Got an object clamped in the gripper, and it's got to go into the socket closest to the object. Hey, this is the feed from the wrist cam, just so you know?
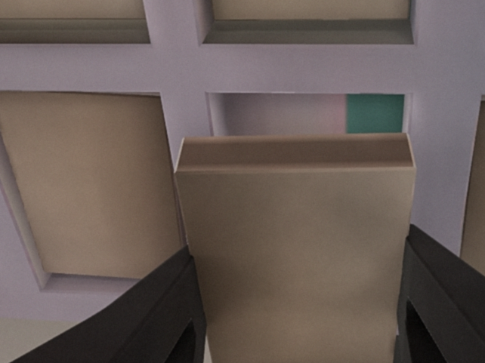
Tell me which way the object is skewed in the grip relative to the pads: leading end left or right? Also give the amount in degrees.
0°
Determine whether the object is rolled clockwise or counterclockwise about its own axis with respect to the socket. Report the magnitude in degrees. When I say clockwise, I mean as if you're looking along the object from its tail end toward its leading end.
1° clockwise
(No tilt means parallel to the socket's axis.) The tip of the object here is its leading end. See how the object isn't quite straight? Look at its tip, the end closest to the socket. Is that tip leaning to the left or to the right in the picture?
Left
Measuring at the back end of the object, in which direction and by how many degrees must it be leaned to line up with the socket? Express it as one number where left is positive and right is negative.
+5°
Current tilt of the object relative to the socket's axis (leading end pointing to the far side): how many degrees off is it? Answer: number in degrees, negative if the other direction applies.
-4
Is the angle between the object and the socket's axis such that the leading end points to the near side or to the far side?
near side
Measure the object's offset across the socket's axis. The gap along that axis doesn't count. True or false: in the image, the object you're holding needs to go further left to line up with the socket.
False
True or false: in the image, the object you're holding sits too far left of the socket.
True
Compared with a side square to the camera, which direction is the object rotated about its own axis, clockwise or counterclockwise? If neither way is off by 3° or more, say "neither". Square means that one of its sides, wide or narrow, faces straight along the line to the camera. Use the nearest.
neither
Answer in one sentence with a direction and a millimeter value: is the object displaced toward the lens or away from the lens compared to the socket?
It is displaced 5.2 mm toward the lens.
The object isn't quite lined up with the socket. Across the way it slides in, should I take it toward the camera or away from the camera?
away
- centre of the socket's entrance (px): (311, 209)
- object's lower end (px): (299, 245)
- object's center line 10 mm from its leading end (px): (299, 284)
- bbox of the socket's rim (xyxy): [206, 92, 412, 303]
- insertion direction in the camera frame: [0.08, -0.60, 0.80]
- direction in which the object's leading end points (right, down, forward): [0.00, -0.66, 0.75]
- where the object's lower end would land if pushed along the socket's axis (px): (306, 189)
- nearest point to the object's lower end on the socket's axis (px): (304, 266)
